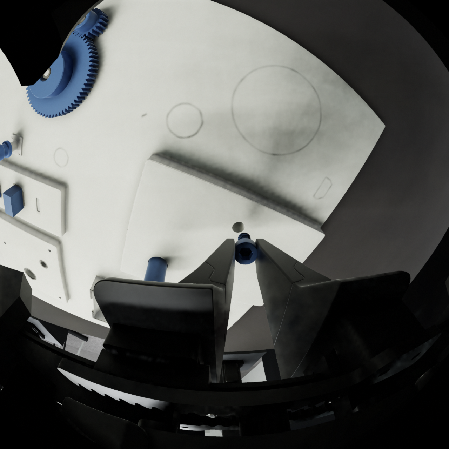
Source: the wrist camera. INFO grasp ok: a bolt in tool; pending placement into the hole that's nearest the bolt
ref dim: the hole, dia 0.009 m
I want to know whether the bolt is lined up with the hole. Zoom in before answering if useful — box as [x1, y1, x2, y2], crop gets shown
[190, 200, 290, 300]
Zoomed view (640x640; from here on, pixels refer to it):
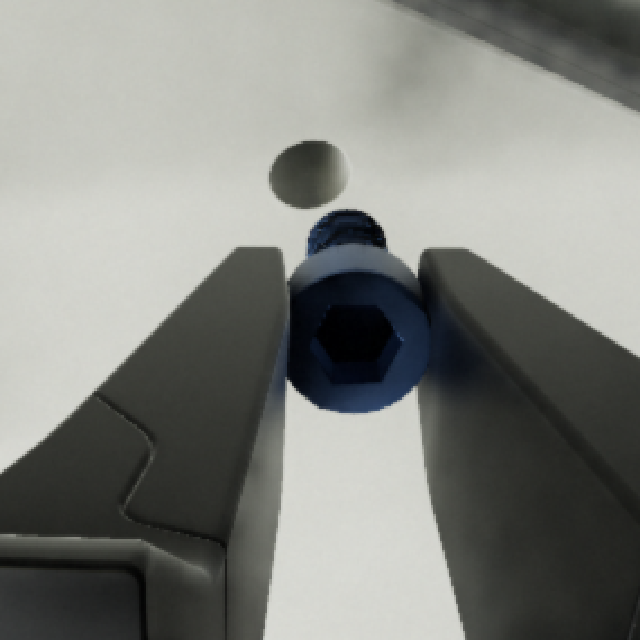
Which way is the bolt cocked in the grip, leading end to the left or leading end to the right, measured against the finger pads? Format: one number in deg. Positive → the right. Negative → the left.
+4
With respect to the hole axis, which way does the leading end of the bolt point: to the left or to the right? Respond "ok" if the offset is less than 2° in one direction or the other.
right
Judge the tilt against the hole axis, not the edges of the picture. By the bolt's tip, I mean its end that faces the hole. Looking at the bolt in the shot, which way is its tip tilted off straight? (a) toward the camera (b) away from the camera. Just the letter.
b
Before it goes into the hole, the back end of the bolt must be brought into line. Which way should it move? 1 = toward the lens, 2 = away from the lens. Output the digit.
2
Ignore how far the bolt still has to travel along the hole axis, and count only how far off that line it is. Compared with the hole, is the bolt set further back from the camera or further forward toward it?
Further forward
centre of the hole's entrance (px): (310, 175)
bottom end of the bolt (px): (346, 245)
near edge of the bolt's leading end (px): (337, 207)
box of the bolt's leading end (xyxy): [306, 207, 386, 283]
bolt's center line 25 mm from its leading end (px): (354, 330)
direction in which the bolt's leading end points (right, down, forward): [0.07, -0.22, 0.97]
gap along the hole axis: 14.7 mm
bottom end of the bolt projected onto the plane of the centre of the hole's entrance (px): (324, 166)
